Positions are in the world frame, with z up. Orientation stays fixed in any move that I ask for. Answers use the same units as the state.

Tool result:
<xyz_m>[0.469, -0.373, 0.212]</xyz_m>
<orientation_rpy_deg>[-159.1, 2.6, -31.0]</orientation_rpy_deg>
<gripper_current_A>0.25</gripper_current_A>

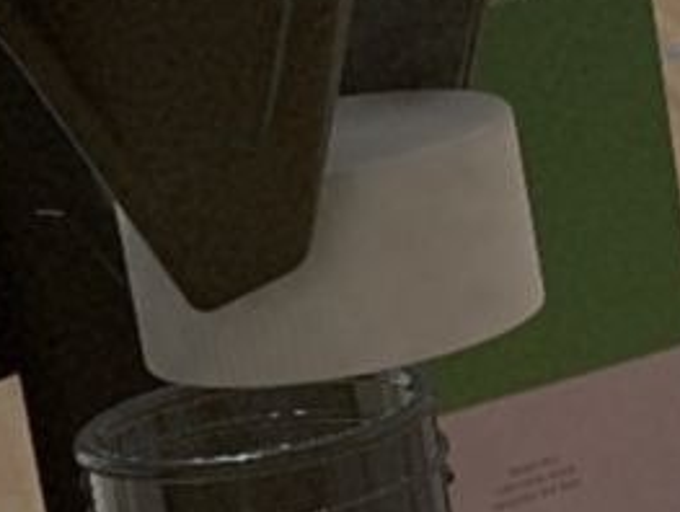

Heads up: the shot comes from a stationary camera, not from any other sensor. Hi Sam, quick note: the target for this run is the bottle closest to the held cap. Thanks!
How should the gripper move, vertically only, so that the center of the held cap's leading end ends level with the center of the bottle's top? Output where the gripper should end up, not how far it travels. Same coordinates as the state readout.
[0.469, -0.373, 0.209]
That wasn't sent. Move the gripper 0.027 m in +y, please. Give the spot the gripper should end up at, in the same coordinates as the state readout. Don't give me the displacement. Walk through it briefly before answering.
Now at [0.469, -0.373, 0.212]
Move by [0.000, 0.027, 0.000]
x: 0.469 + 0.000 = 0.469
y: -0.373 + 0.027 = -0.346
z: 0.212 + 0.000 = 0.212
Answer: [0.469, -0.346, 0.212]
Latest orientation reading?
[-159.1, 2.6, -31.0]
